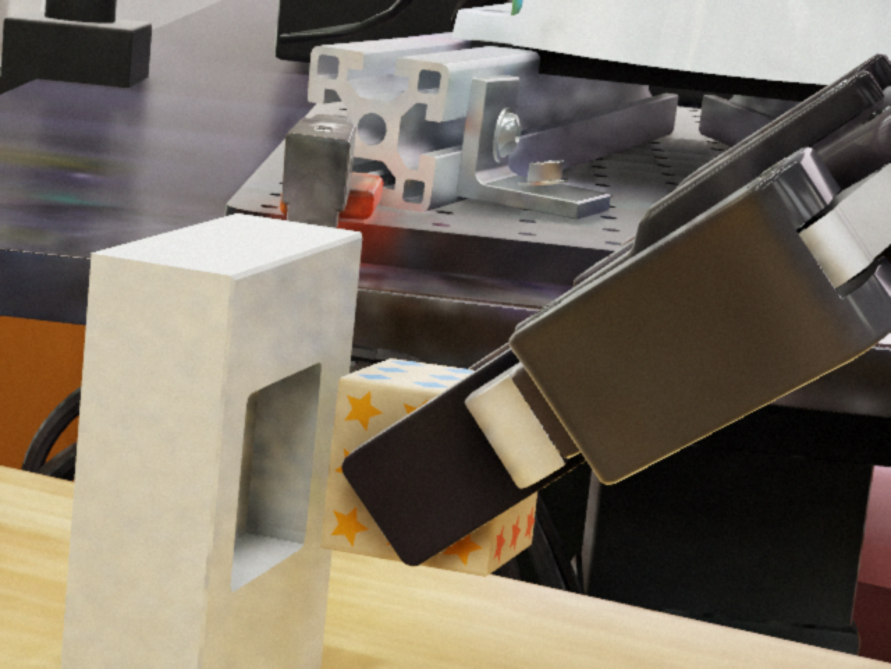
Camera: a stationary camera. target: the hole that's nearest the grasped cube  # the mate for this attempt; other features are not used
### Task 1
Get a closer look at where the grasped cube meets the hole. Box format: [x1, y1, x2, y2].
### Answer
[80, 190, 520, 630]
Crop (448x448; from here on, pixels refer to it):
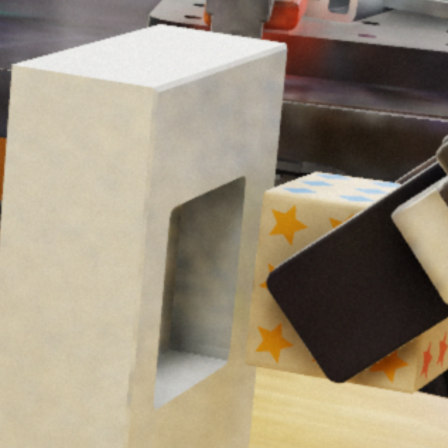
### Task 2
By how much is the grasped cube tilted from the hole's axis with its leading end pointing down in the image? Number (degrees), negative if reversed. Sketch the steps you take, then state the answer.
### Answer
Leading end at [277, 265]
10 mm back along its center line: [332, 273]
If it were straight, that would be at [332, 275]
The difference has a component of 1.1 px up in the image
At about 5.86 px/mm, that's 1.1 / 5.86 = 0.2 mm
Its back end leans asin(0.2 / 10) = 1° that way, so its leading end points down in the image
So: +1
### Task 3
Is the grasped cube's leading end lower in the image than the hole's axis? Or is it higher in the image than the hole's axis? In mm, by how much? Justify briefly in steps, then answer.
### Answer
Leading end at [277, 265], hole at [201, 289]
Gap along the axis ≈ 6.3 mm
Pushed straight in, it lands at [243, 258]
Its miss has a component of 37.6 px up in the image
Scale that way ≈ 5.93 px/mm
Offset = 37.6 / 5.93 = 6.3 mm
So: higher, 6.3 mm
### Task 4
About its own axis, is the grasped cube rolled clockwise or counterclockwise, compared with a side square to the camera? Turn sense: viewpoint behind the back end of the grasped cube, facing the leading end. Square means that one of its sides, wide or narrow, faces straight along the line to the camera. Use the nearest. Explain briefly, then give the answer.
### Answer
Across its leading end, its midline runs from [269, 349] to [286, 179]
Square to the camera, that would run from [264, 351] to [291, 179]
So it's rolled about 11° counterclockwise
So: counterclockwise
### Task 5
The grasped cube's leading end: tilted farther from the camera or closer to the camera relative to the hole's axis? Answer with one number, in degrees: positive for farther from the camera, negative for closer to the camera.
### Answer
0
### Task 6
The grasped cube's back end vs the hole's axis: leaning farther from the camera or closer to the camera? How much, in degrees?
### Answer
0°
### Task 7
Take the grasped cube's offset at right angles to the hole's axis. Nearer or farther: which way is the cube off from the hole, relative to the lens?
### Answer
Farther
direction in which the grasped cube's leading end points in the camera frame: [-0.95, -0.14, 0.28]
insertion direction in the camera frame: [-0.95, -0.15, 0.28]
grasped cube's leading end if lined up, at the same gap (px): [236, 295]
